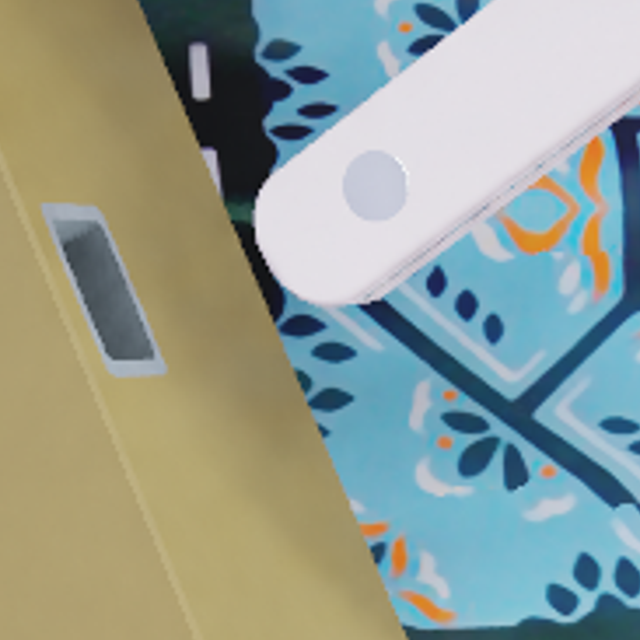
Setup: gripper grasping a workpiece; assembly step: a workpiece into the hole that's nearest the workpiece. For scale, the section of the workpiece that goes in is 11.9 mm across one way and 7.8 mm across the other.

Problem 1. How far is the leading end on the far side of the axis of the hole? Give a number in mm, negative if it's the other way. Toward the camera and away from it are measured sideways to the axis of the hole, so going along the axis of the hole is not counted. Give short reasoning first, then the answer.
Leading end at [286, 268], hole at [104, 289]
Gap along the axis ≈ 14.1 mm
Pushed straight in, it lands at [145, 342]
Its miss has a component of 11.1 px away from the camera
Scale that way ≈ 5.3 px/mm
Offset = 11.1 / 5.3 = 2.1 mm
So: 2.1
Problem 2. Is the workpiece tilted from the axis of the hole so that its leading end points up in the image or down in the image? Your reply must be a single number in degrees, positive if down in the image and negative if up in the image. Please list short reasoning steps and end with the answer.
Leading end at [286, 268]
20 mm back along its center line: [479, 119]
If it were straight, that would be at [499, 156]
The difference has a component of 42.0 px up in the image
At about 13.02 px/mm, that's 42.0 / 13.02 = 3.2 mm
Its back end leans asin(3.2 / 20) = 9° that way, so its leading end points down in the image
So: 9
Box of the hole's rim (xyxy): [49, 218, 158, 360]
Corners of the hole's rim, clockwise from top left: [49, 218], [100, 221], [158, 359], [108, 360]
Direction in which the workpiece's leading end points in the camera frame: [-0.75, 0.54, 0.37]
